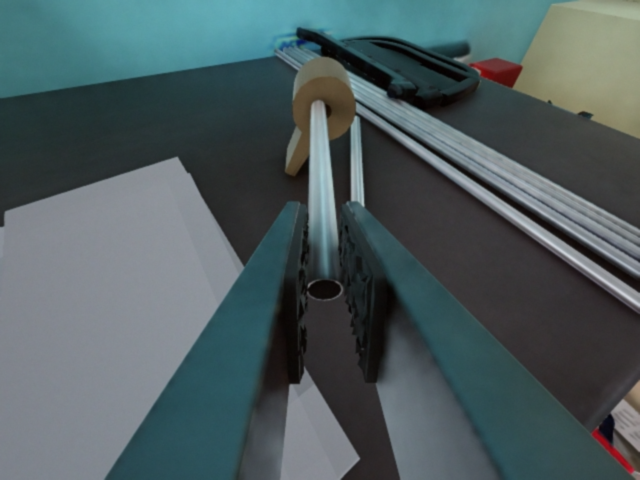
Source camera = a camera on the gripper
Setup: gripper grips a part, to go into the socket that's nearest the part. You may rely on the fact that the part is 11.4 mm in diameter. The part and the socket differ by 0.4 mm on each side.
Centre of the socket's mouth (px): (324, 111)
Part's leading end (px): (318, 107)
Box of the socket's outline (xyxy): [316, 103, 331, 119]
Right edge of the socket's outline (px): (331, 111)
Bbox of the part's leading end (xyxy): [310, 99, 325, 115]
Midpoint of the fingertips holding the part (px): (323, 235)
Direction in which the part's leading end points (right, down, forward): [-0.02, -0.69, 0.72]
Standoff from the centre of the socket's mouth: 3.4 mm
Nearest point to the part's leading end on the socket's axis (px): (324, 113)
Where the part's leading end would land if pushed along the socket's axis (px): (318, 105)

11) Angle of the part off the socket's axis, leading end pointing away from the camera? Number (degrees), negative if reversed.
7

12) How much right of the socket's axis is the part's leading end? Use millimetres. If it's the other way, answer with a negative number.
-4.6

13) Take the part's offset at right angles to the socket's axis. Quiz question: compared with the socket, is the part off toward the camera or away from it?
Toward it

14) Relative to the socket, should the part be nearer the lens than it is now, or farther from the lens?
Farther
